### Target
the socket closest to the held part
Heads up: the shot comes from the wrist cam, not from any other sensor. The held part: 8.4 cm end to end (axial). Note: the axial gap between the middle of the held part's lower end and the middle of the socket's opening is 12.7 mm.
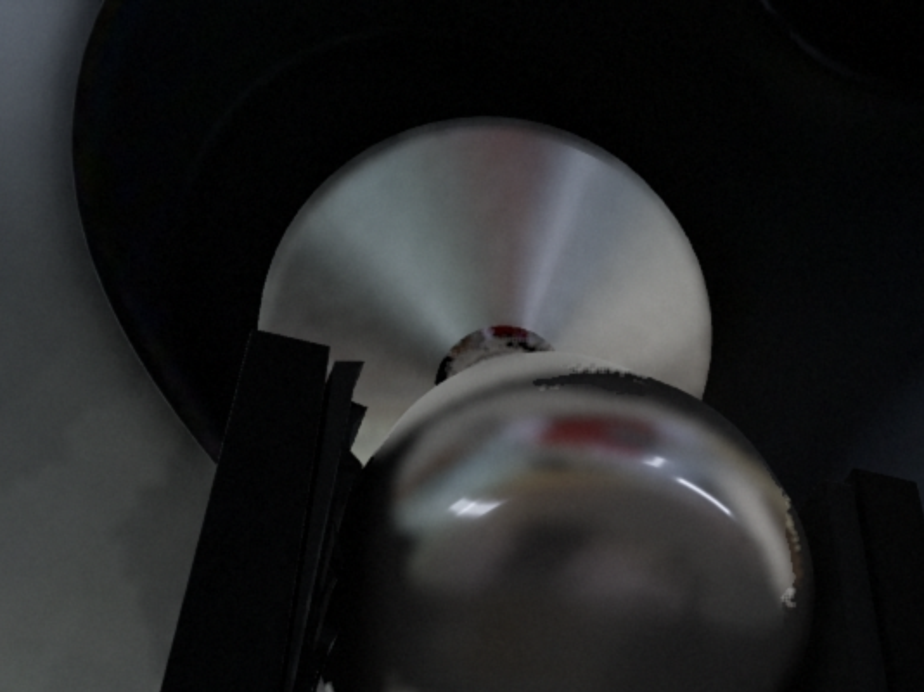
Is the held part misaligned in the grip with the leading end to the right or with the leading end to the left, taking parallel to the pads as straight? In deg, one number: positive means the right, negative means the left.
-0.6
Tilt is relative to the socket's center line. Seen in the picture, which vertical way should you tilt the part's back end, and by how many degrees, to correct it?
Up, 3.9°
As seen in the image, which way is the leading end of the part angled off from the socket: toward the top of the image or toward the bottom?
top
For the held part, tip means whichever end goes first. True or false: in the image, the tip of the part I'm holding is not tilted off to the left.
True
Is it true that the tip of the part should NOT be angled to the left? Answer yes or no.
no
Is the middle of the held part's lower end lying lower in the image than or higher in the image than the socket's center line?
Lower
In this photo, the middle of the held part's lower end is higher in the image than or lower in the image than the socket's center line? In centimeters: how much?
Lower, 0.53 cm
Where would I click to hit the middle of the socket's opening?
(420, 282)
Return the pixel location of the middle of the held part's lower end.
(486, 340)
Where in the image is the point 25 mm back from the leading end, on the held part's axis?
(507, 408)
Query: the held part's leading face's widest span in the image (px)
444 px
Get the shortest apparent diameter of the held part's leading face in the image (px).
421 px
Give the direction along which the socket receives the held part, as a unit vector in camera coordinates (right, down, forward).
[-0.20, -0.35, 0.92]
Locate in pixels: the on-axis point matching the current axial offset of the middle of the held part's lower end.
(427, 303)
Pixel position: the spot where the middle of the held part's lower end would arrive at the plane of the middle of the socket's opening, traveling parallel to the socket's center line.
(475, 317)
